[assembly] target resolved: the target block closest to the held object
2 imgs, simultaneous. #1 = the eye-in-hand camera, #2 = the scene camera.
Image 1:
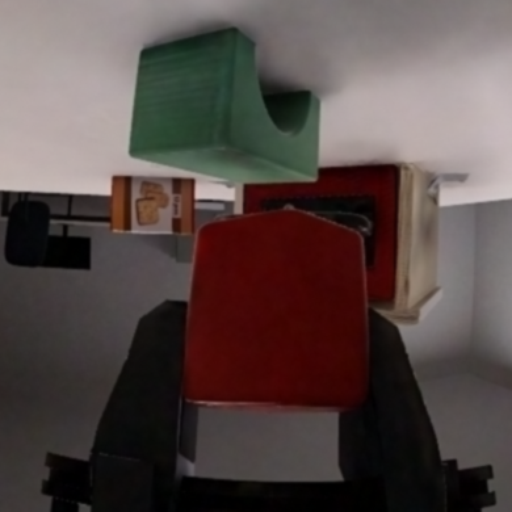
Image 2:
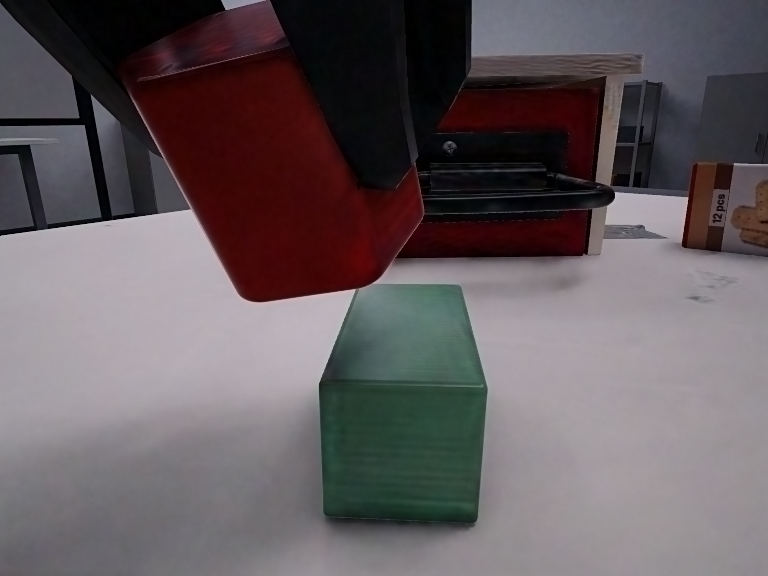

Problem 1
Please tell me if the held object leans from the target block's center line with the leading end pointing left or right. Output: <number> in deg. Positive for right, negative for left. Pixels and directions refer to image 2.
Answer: 12

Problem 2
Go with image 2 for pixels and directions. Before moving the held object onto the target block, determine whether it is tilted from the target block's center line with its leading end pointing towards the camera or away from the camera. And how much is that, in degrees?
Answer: Away, 23°

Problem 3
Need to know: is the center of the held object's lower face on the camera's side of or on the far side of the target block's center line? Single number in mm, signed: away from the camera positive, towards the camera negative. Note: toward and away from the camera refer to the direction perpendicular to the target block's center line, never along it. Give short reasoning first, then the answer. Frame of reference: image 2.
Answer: Image 2: leading end at x=320, y=238, target block at x=406, y=321
Image 1: leading end at x=278, y=245, target block at x=236, y=171
Let g be the gap along the axis, d the offset away from image 2's camera, and s the offset to the right in image 2
s ≈ -18.2 mm
In image 2 it looks 17.0 mm out along the axis: 0.93 g + 0.37 d + 0.03 s = 17.0
In image 1 it looks 11.5 mm across the axis (right is positive): 0.6 d - 0.8 s = 11.5
Solving: g = 20.9 mm, d = -5.1 mm
Answer: -5.1
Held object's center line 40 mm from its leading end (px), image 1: x=274, y=405
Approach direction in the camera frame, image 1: [0.02, -1.00, 0.09]
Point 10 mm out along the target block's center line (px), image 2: x=406, y=279
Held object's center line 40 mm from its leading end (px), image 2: x=246, y=33
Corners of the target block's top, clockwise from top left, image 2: x=356, y=282, x=461, y=282, x=490, y=385, x=317, y=382
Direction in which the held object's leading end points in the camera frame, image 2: [0.21, 0.74, 0.64]
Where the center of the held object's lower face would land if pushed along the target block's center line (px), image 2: x=325, y=332
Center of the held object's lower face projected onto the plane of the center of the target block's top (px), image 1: x=280, y=164

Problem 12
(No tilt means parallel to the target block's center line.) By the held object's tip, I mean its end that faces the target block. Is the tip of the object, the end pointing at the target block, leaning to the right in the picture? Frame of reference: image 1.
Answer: Yes

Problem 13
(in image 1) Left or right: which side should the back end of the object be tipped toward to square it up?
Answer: Right

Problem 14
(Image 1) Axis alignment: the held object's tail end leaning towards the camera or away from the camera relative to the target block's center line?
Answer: Towards
